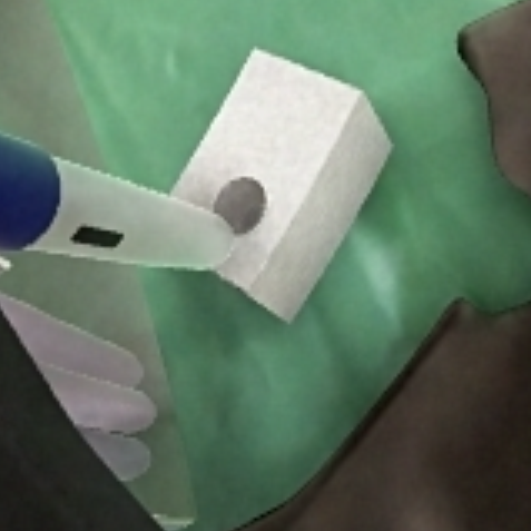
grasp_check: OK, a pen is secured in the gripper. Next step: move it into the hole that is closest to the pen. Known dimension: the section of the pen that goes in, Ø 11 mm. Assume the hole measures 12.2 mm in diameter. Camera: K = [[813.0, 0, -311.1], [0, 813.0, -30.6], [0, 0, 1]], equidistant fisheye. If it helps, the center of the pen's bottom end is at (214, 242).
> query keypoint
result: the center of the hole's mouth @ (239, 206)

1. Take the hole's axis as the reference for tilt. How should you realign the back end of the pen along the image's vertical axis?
Tilt it up

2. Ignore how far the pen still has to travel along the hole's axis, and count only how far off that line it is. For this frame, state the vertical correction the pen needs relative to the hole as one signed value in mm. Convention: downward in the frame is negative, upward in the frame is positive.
+4.9 mm

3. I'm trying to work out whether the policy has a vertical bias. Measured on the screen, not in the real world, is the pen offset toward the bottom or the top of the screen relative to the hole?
Bottom

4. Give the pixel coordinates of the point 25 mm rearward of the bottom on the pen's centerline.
(172, 233)

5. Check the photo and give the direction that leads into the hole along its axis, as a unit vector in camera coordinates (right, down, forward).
[0.80, 0.50, 0.34]

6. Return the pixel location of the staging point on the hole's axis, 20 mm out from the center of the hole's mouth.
(201, 172)

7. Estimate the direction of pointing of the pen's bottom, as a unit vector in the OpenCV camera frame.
[0.79, 0.33, 0.51]

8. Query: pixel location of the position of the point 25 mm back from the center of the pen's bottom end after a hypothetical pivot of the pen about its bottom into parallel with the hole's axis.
(162, 203)

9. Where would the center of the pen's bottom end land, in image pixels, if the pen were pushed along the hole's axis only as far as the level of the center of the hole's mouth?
(219, 246)
